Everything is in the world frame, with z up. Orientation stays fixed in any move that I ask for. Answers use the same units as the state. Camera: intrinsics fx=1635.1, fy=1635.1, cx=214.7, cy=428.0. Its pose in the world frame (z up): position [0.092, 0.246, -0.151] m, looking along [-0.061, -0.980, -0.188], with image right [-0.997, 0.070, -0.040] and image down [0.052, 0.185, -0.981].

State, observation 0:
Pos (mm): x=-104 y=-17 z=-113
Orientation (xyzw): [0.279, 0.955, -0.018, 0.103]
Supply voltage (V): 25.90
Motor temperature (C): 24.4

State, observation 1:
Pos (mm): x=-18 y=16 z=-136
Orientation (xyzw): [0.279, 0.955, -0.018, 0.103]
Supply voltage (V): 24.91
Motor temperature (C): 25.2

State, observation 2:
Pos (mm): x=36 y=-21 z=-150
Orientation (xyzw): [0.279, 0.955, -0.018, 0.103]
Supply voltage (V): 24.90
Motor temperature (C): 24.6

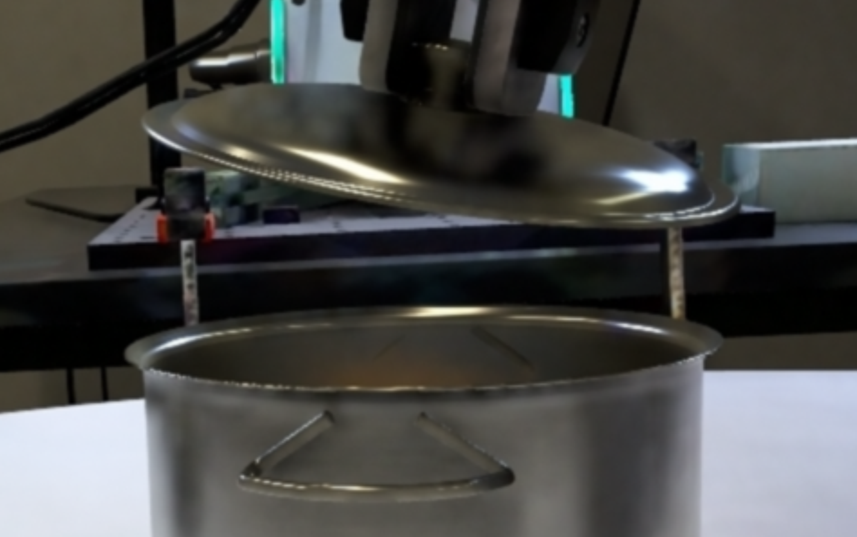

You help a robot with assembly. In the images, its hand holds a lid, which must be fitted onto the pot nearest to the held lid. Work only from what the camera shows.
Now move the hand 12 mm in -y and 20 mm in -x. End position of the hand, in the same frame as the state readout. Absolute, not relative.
x=16 y=-33 z=-150
